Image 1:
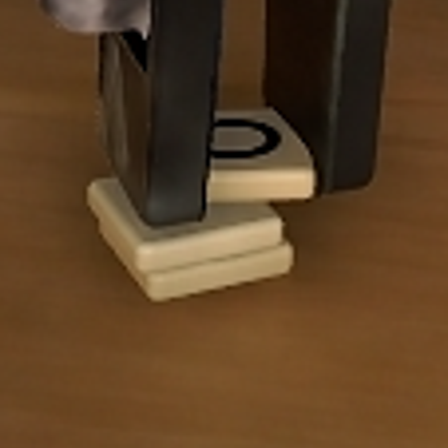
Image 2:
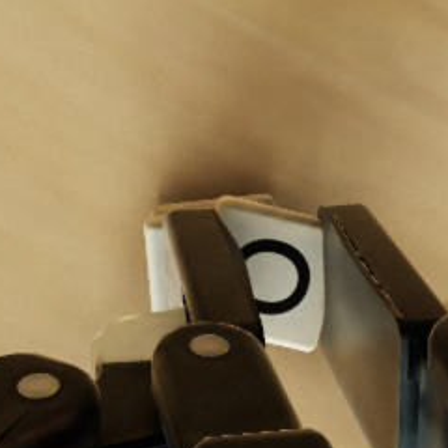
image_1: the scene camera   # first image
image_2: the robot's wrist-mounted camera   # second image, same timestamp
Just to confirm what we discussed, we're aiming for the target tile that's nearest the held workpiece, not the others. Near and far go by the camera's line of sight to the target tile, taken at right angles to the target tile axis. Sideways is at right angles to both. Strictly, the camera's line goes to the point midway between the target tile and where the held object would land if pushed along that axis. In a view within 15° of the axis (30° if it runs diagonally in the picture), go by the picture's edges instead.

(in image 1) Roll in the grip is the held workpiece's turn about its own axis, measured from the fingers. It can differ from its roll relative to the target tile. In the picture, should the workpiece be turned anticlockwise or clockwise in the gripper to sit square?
anticlockwise
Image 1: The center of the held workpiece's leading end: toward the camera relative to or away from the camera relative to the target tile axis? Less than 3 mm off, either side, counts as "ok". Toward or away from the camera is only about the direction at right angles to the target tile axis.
away
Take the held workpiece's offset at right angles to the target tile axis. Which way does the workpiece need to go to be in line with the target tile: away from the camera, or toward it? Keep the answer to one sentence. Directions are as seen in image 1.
It needs to go toward the camera.
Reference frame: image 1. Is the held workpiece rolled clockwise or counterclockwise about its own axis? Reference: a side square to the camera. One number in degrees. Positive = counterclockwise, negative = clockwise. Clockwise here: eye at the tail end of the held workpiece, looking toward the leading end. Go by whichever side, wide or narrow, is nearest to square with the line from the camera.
+3
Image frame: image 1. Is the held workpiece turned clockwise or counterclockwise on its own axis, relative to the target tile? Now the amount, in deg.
clockwise, 20 degrees
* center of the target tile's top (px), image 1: [185, 198]
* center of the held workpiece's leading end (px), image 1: [233, 168]
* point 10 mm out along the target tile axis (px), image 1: [186, 124]
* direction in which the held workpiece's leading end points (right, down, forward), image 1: [-0.06, 0.92, 0.38]
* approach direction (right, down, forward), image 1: [-0.07, 0.91, 0.40]
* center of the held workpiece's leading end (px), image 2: [263, 268]
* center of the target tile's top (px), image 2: [215, 279]
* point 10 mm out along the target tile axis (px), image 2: [227, 303]
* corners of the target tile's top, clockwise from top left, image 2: [145, 223], [273, 209], [284, 334], [156, 348]
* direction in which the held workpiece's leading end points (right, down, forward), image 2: [-0.03, -0.06, 1.00]
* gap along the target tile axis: 2 mm
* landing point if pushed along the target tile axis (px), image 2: [260, 264]
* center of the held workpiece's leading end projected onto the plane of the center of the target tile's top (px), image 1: [232, 182]
